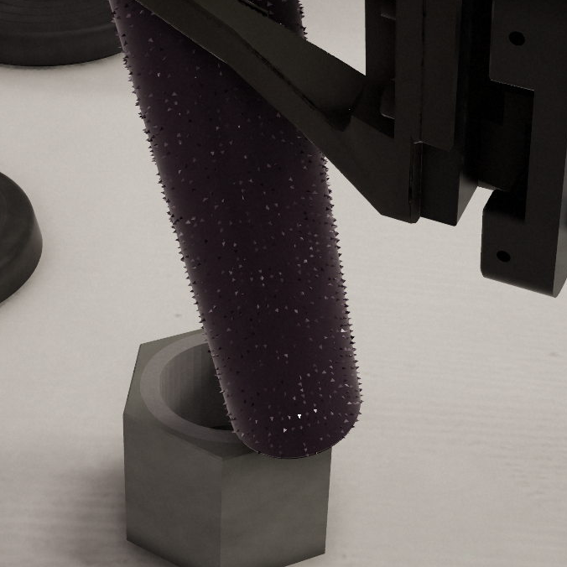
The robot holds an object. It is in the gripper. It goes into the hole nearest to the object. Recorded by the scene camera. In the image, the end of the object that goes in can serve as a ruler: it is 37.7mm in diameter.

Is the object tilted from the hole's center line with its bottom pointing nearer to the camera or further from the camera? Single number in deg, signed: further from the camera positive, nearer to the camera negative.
10
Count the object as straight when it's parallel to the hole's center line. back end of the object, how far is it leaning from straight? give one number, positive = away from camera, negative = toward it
-10°
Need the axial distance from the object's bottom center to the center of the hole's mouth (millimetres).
8.0 mm
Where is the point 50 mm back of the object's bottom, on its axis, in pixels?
x=265, y=274
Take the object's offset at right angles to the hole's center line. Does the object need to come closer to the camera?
No.
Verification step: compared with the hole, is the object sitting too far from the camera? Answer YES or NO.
NO
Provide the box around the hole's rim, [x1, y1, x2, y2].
[158, 340, 307, 430]
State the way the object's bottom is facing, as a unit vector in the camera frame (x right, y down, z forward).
[0.15, 0.72, 0.68]
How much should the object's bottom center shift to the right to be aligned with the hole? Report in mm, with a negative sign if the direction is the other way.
-17.4
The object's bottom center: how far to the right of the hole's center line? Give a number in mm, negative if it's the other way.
17.4
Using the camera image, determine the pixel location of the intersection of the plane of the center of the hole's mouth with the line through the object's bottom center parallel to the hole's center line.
x=295, y=433
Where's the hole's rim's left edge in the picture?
x=158, y=381
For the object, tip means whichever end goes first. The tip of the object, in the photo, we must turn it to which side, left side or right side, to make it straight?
left
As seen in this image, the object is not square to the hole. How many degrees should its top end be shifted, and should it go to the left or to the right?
11 degrees, to the right
